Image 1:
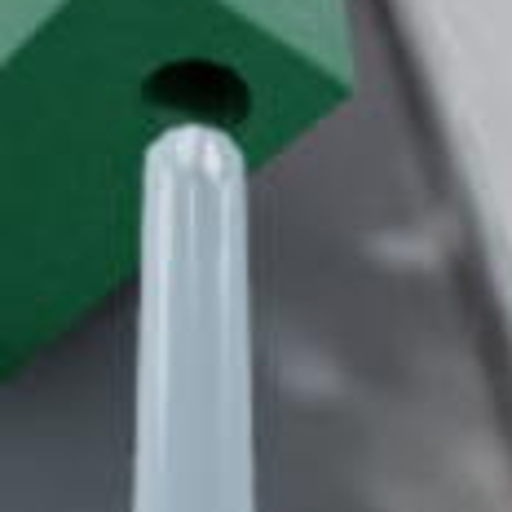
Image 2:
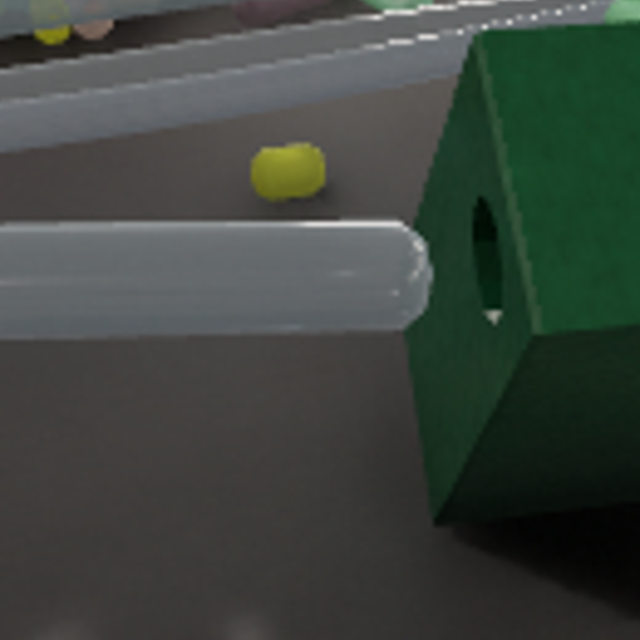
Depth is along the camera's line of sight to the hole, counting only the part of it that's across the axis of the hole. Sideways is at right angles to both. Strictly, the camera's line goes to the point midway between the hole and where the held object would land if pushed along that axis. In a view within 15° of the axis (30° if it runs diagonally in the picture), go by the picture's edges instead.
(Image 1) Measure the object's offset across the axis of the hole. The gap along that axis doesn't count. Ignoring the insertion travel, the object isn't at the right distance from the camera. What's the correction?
Bring it closer to the camera.
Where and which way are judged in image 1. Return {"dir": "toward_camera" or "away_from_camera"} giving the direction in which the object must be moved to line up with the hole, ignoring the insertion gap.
{"dir": "toward_camera"}
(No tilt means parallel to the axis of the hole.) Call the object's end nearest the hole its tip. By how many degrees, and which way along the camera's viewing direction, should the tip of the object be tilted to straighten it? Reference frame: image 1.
4° toward the camera
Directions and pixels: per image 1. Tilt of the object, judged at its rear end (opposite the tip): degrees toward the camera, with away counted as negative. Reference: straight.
4°
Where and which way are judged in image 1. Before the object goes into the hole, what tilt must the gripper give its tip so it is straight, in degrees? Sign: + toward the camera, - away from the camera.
+4°
